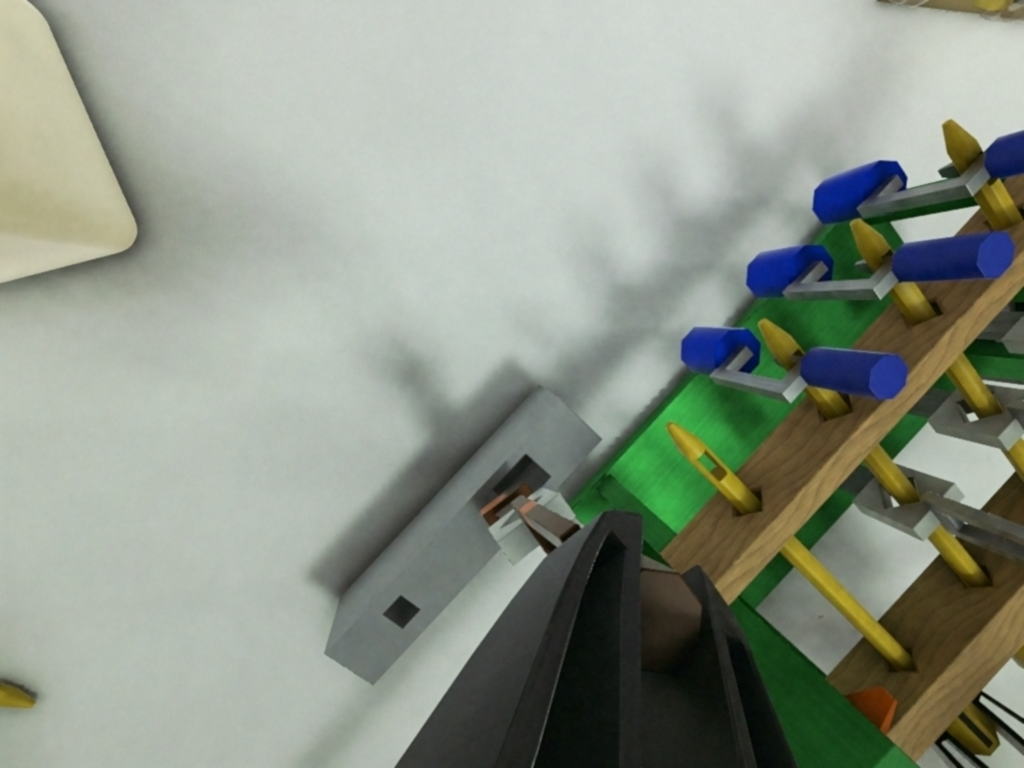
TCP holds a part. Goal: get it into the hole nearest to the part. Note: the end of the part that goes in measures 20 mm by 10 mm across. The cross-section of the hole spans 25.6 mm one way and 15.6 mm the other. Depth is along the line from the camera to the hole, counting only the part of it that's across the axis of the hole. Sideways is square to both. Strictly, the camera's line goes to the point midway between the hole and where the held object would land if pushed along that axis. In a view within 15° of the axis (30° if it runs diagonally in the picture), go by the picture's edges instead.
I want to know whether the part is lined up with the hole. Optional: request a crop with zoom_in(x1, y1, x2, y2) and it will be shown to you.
zoom_in(370, 360, 630, 620)
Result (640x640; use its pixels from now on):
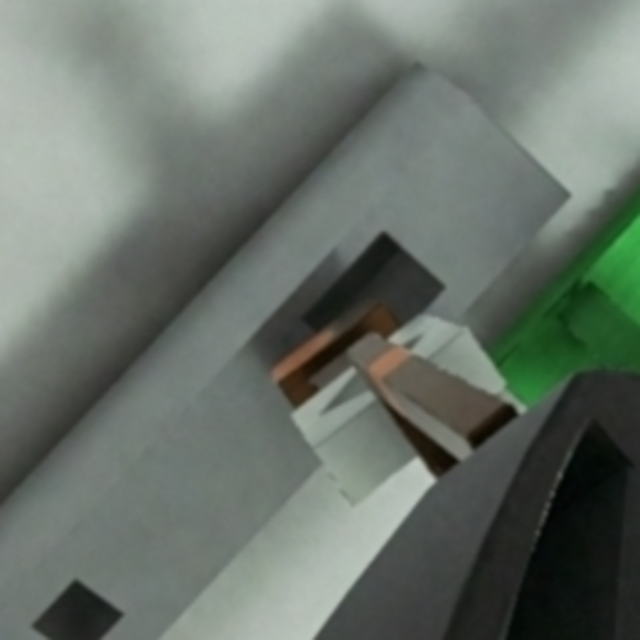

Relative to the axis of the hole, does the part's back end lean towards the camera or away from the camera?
towards

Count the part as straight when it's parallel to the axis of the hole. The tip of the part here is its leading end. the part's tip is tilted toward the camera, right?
no

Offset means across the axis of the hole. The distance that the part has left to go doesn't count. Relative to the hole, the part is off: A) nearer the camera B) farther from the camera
B

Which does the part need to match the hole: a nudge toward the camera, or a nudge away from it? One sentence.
It needs a nudge toward the camera.

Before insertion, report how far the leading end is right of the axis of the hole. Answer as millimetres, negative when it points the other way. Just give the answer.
-7.3

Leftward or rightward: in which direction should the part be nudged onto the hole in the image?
Rightward

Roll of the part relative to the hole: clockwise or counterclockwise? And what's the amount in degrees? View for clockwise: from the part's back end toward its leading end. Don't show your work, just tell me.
13 degrees clockwise

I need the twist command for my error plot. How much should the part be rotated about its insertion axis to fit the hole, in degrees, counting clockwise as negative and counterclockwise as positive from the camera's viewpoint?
13°

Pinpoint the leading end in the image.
(335, 358)

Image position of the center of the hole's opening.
(363, 314)

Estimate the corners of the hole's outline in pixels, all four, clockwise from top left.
(383, 229), (447, 287), (344, 396), (278, 341)

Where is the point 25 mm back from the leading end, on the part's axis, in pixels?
(360, 377)

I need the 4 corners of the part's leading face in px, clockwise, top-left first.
(268, 371), (366, 296), (401, 345), (304, 422)

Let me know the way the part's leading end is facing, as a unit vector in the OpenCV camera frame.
[-0.15, 0.15, 0.98]

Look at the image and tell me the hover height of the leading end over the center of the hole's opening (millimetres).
6.8

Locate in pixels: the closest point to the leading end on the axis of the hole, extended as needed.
(371, 329)

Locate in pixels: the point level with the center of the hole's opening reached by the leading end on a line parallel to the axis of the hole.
(328, 341)

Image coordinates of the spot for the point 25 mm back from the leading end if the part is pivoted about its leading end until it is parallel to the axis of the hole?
(366, 431)
